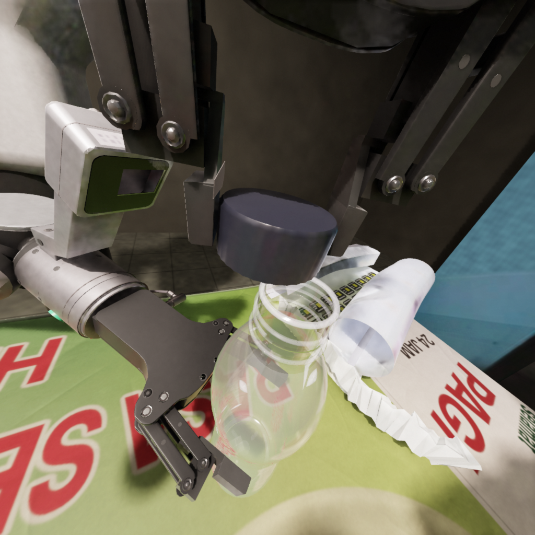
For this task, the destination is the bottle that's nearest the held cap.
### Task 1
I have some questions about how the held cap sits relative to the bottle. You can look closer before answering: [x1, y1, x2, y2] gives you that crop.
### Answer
[170, 120, 410, 360]
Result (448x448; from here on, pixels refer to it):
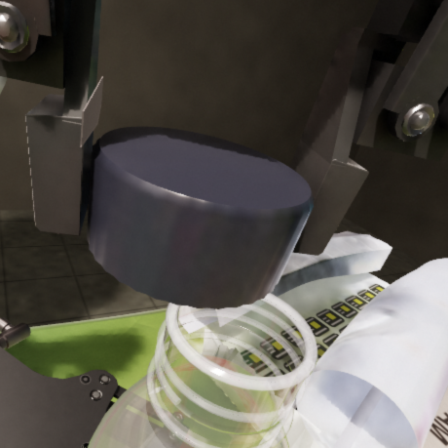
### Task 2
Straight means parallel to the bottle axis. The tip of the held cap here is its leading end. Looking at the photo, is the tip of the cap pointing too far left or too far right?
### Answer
It's pointing too far left.
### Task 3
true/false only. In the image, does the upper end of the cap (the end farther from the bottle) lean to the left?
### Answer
false
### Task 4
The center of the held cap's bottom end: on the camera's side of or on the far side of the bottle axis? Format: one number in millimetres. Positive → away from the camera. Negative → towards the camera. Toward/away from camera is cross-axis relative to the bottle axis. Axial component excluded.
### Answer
2.8
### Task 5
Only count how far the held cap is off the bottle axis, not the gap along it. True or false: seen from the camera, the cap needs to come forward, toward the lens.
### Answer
True
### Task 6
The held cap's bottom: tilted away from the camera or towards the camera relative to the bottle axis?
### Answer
away
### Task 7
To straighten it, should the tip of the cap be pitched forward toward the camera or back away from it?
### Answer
The tip should be pitched forward toward the camera.
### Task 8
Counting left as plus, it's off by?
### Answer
16.2 mm
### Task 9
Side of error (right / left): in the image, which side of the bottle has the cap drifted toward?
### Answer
Left
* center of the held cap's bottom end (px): (186, 244)
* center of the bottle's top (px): (243, 321)
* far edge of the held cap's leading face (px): (204, 209)
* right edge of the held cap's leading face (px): (280, 273)
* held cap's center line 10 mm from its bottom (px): (197, 199)
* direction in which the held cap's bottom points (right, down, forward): [-0.21, 0.80, 0.57]
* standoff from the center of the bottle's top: 13.0 mm
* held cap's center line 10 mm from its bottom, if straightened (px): (196, 198)
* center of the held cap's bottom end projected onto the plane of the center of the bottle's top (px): (175, 293)
